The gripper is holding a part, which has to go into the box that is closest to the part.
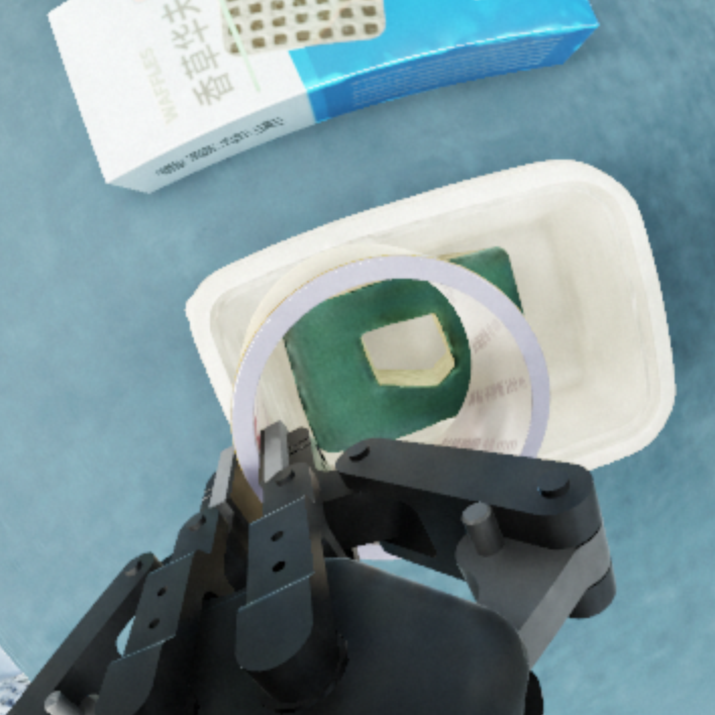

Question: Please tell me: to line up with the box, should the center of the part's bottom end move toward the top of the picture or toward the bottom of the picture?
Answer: up

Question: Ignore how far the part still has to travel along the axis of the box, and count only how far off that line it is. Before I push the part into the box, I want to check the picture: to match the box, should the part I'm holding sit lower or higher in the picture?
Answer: higher

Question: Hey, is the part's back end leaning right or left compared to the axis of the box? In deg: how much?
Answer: 8 degrees right

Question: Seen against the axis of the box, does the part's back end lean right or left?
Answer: right

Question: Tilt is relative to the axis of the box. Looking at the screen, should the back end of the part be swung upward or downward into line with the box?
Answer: upward

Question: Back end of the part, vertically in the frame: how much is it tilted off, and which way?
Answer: 4°, down

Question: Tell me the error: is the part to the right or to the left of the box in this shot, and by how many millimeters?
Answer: To the left, 34.0 millimeters

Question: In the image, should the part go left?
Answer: No

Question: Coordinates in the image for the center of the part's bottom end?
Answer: (366,369)

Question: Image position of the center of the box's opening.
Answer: (454,361)

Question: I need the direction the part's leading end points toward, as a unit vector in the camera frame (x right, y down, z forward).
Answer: [-0.07, -0.47, 0.88]

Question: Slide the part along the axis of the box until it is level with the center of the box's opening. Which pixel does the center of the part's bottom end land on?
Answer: (365,362)

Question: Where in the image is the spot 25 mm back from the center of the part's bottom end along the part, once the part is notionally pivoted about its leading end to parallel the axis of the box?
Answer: (368,385)
